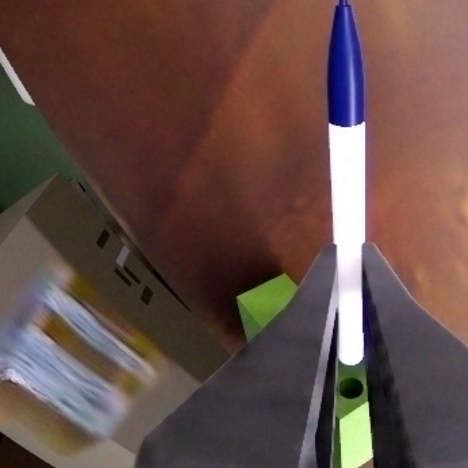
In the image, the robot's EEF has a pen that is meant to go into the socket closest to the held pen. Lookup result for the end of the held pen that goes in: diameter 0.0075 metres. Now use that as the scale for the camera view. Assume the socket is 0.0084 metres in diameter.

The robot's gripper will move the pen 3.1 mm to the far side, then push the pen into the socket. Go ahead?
No. That move goes the wrong way. Shift the pen 3.1 mm to the near side. Then slide it straight in.
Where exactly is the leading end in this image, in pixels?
[350, 355]
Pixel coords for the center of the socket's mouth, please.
[350, 388]
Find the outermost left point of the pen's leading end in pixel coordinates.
[338, 355]
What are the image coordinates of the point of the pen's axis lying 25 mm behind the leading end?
[350, 301]
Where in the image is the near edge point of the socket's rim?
[350, 398]
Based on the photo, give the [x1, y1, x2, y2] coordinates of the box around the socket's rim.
[337, 377, 363, 398]
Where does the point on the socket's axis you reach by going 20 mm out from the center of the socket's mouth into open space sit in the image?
[350, 353]
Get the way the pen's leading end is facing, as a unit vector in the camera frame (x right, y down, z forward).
[0.04, 0.86, 0.51]
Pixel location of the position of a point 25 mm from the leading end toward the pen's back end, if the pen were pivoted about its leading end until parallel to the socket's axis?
[350, 302]
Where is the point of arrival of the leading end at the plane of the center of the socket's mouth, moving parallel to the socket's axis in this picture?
[350, 380]
